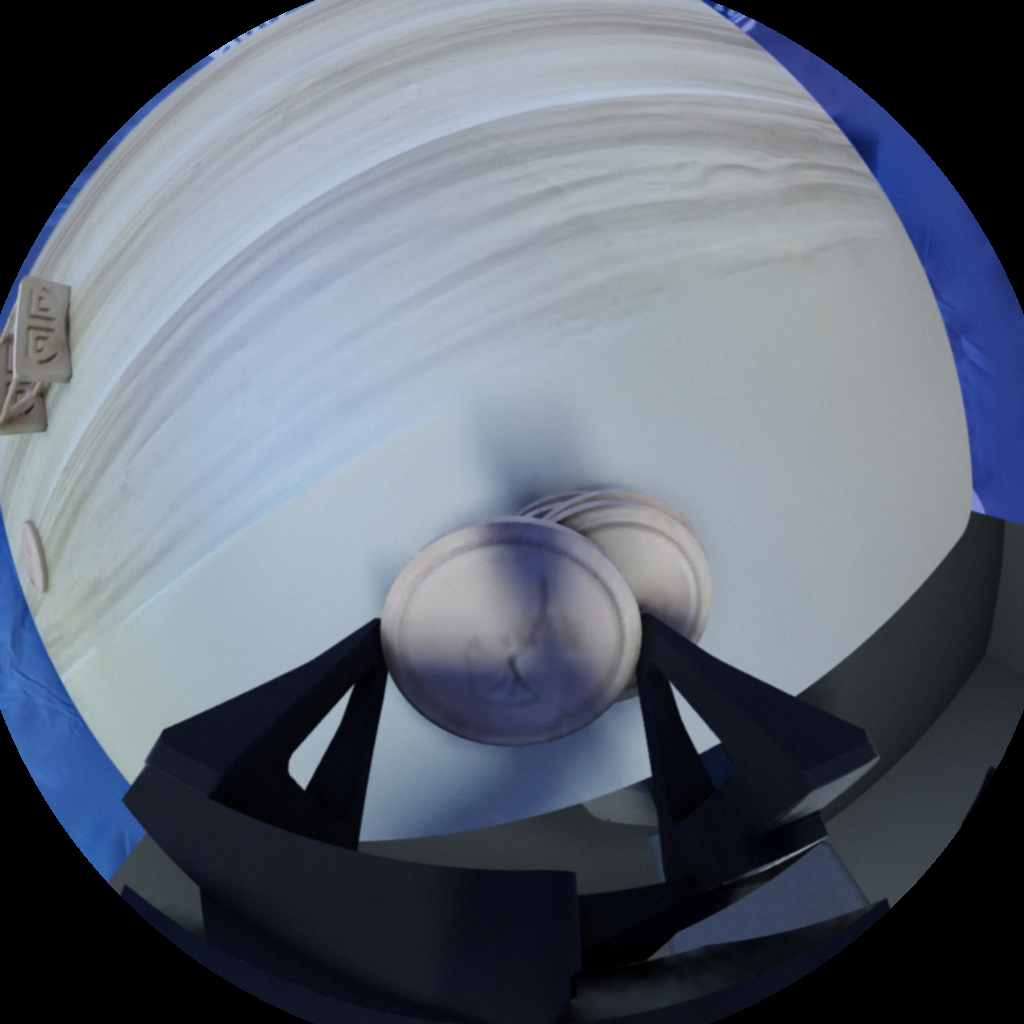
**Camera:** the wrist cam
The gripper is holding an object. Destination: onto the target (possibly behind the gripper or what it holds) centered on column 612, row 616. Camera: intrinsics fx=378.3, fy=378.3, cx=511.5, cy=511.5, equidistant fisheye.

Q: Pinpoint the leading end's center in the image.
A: (510, 639)
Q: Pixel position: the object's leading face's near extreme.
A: (471, 520)
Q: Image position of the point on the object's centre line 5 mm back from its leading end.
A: (510, 647)
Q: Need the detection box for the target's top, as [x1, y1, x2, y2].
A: [497, 502, 712, 706]
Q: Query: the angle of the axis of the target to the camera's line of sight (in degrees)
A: 30°
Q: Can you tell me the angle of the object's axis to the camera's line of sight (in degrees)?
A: 29°
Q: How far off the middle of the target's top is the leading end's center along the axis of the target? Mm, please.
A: 10.8 mm
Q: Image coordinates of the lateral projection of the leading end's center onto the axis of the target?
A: (620, 631)
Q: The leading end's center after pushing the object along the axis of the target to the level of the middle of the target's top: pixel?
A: (510, 624)
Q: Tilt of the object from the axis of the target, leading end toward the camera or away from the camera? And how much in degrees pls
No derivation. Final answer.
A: 0°
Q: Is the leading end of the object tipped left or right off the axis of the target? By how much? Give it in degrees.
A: Right, 1°
